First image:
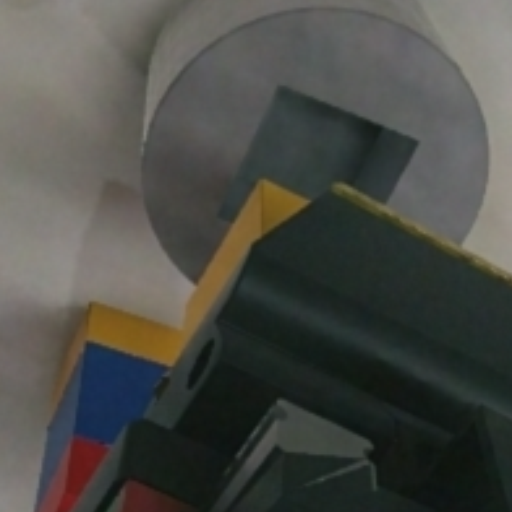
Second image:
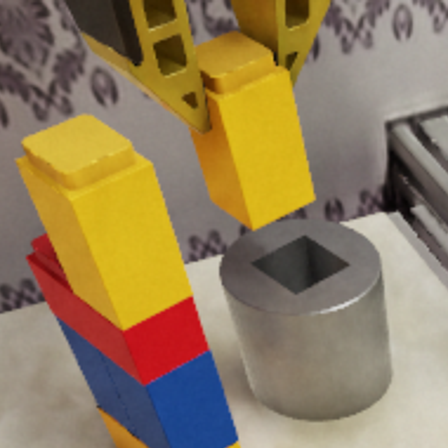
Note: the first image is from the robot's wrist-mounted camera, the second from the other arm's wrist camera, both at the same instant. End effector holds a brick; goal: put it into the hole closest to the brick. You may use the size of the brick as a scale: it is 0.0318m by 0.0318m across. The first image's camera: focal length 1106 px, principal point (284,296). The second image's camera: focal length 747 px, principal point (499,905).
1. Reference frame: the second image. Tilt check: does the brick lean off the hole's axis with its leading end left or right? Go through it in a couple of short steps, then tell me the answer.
Leading end at (263,200)
30 mm back along its center line: (237,102)
If it were straight, that would be at (242,102)
The difference has a component of 4.3 px left
At about 2.65 px/mm, that's 4.3 / 2.65 = 1.6 mm
Its back end leans asin(1.6 / 30) = 3° that way, so its leading end points right
Final answer: Right

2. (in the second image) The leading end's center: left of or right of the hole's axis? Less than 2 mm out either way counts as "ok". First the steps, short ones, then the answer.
Leading end at (263,200), hole at (300,264)
Gap along the axis ≈ 25.4 mm
Pushed straight in, it lands at (278,271)
Its miss has a component of 23.1 px left
Scale that way ≈ 2.23 px/mm
Offset = 23.1 / 2.23 = 10.4 mm
Final answer: Left

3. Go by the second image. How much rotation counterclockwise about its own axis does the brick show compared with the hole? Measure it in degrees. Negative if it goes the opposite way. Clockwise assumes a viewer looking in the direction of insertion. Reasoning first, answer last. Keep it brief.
Across its leading end, its midline runs from (231,216) to (294,185)
Matched to the hole, that would run from (233,217) to (292,184)
So it's rolled about 4° clockwise
Final answer: -4

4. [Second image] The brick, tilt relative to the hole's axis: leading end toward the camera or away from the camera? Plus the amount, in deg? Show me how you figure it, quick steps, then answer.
If it were straight, the brick would be seen about 66° from end-on
It's seen about 68° from end-on
Its back end leans 68 - 66 = 2° away from the camera, so its leading end points toward the camera
Final answer: Toward, 2°

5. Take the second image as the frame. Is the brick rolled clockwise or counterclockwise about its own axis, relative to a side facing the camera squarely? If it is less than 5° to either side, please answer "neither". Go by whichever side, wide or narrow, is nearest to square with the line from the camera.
Counterclockwise

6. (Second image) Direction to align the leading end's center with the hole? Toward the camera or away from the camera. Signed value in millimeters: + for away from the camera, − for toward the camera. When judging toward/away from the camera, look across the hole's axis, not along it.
+3.6

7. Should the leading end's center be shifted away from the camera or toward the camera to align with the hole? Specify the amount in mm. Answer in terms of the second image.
Away, 3.6 mm

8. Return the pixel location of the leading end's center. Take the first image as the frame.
(294,277)

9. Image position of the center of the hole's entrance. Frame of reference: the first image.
(317,179)

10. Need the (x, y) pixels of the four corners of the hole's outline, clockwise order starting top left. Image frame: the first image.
(278,83), (420,140), (352,266), (215,217)

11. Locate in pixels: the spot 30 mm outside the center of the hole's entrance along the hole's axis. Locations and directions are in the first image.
(333,249)

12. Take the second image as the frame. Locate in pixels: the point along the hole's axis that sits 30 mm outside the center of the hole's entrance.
(284,179)

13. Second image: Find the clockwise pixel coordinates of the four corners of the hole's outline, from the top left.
(249,263), (304,234), (351,265), (296,295)

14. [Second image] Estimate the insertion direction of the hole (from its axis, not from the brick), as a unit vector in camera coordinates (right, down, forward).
[-0.02, 0.38, 0.92]

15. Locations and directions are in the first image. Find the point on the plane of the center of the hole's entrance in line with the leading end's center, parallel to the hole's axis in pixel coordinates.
(284,217)

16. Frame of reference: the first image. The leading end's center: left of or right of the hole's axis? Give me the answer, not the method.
Left

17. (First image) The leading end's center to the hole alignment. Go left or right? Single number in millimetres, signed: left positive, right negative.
-8.3

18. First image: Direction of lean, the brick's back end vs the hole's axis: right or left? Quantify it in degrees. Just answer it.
Left, 3°
